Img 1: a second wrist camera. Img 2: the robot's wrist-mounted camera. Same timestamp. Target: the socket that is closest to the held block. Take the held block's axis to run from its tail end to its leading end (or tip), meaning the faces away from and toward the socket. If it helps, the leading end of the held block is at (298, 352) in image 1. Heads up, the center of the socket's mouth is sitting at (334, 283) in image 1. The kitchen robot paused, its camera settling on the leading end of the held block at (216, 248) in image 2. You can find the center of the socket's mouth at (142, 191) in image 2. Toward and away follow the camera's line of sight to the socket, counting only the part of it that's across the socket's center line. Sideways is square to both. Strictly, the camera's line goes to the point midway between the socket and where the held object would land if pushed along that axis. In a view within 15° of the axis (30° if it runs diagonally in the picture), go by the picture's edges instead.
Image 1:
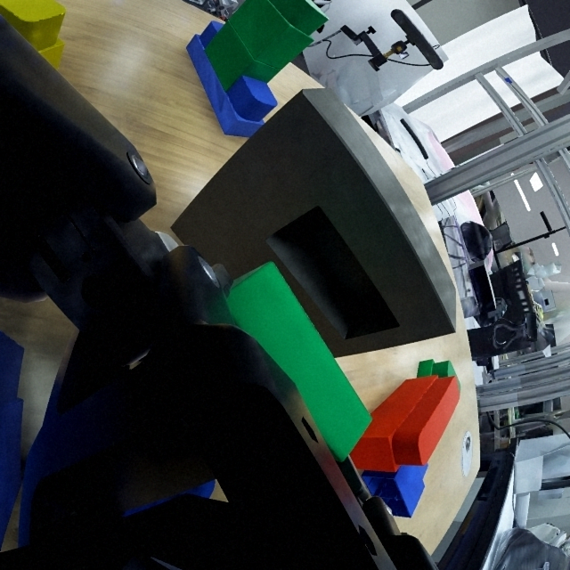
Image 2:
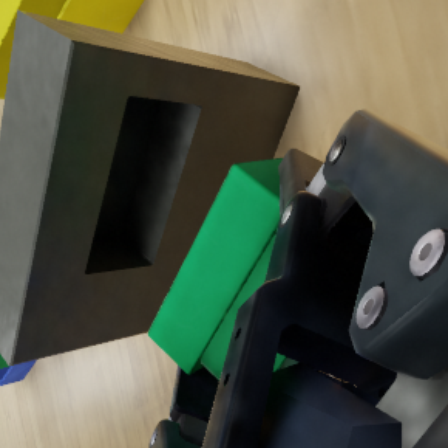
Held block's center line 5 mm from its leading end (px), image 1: (289, 362)
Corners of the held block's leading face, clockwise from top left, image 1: (225, 284), (272, 259), (373, 419), (314, 409)
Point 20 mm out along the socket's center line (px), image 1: (317, 314)
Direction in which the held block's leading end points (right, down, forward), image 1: [0.63, -0.52, 0.58]
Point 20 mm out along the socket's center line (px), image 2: (178, 218)
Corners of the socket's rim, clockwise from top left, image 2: (128, 95), (202, 105), (153, 265), (84, 274)
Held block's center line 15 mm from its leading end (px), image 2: (251, 279)
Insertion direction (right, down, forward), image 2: [-0.64, -0.53, 0.56]
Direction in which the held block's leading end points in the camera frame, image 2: [-0.69, -0.62, 0.36]
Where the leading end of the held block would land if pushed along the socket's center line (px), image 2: (140, 191)
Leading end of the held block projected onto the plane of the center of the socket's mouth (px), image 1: (335, 282)
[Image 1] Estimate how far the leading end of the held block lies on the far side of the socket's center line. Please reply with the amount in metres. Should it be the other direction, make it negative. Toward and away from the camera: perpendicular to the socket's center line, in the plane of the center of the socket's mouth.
-0.0005
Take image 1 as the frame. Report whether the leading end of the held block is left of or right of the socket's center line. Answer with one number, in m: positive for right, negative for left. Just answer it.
0.0004
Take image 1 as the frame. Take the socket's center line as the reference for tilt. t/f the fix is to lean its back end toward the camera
true
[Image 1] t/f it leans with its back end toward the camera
false
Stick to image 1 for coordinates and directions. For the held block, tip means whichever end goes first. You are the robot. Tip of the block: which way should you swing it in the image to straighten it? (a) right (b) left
b
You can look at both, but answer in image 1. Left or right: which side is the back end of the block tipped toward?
Left
